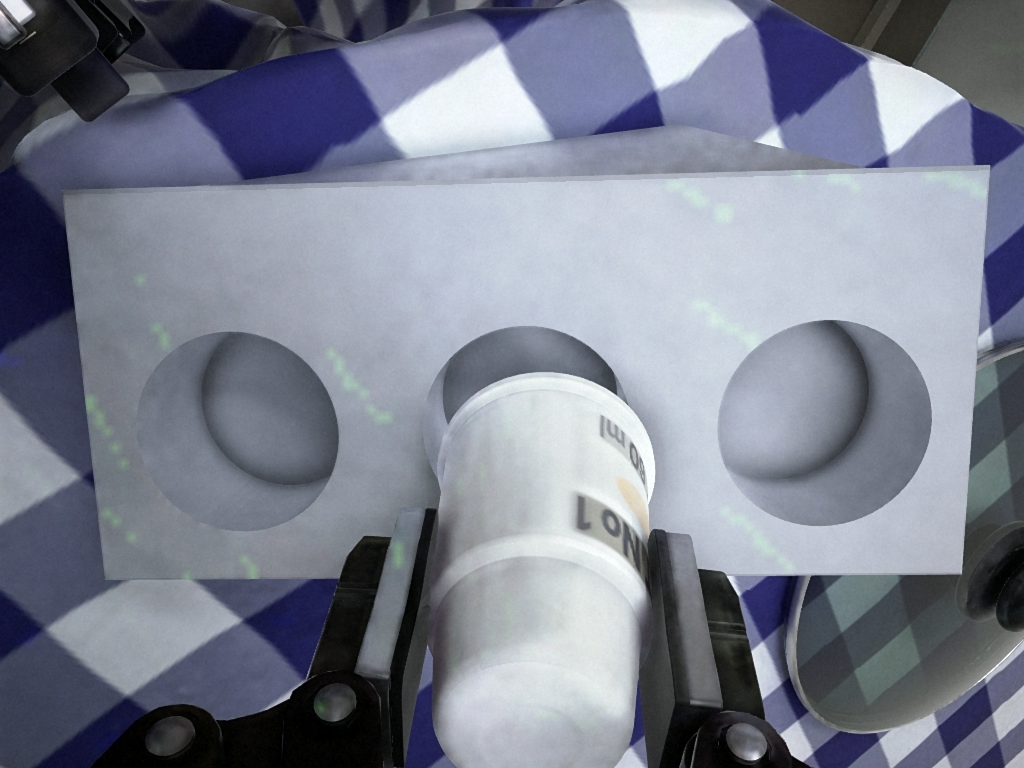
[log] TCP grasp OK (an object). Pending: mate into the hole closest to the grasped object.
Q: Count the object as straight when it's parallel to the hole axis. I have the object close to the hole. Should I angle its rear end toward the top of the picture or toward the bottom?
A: Top
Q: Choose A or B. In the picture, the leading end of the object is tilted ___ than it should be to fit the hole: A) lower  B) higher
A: B
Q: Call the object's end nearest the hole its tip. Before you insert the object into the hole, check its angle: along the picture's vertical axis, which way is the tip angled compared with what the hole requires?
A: Up
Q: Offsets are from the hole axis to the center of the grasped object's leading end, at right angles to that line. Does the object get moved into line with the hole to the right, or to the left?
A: left
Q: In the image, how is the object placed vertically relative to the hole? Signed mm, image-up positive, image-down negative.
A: -5.9 mm
